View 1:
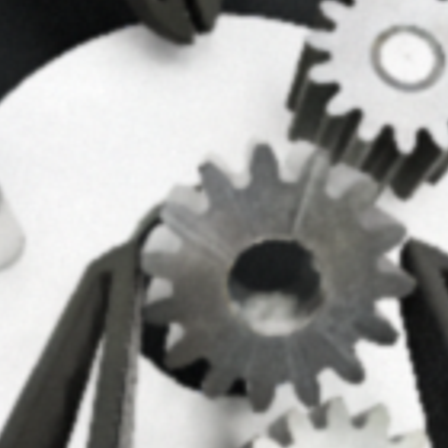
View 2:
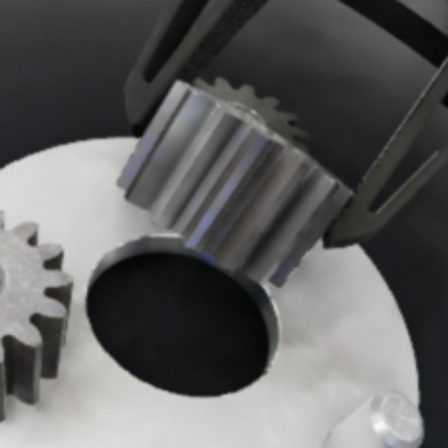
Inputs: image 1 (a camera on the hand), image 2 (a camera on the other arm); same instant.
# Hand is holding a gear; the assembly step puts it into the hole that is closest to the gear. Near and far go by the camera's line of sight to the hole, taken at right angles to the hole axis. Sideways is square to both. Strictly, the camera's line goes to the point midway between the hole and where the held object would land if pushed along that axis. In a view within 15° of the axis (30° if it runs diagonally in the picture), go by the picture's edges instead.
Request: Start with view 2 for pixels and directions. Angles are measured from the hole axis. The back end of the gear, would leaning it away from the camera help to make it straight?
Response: No
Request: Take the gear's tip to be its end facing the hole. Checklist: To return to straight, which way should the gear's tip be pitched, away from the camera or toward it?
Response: The tip should be pitched 30° away from the camera.
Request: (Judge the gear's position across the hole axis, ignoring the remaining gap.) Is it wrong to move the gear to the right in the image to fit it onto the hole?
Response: No
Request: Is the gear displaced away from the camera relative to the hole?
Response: Yes
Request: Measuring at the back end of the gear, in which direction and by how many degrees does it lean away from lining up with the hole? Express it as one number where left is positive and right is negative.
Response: -10°
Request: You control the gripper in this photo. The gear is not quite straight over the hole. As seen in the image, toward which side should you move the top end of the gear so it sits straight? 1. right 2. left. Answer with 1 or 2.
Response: 2
